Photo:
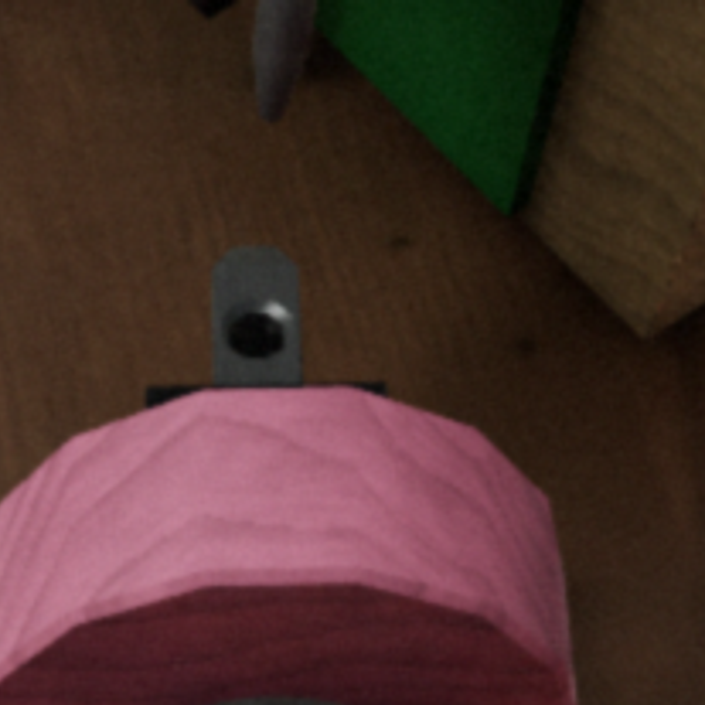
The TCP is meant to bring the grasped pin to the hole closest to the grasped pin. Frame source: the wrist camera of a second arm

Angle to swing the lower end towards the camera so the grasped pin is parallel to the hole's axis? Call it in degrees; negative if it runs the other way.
-10.1
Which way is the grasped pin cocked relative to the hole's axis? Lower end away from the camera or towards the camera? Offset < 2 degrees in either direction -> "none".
towards
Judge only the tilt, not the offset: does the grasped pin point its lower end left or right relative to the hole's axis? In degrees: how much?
left, 6.9 degrees
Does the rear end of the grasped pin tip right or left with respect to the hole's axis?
right
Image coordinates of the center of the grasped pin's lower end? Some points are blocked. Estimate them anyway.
[270, 117]
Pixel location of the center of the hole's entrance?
[257, 329]
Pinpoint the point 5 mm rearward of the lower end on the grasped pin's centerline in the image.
[278, 60]
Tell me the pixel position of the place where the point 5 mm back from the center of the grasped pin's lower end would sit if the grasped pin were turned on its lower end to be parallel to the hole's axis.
[272, 65]
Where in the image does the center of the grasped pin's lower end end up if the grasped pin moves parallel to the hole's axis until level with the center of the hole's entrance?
[261, 328]
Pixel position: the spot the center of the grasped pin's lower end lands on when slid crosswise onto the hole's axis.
[265, 118]
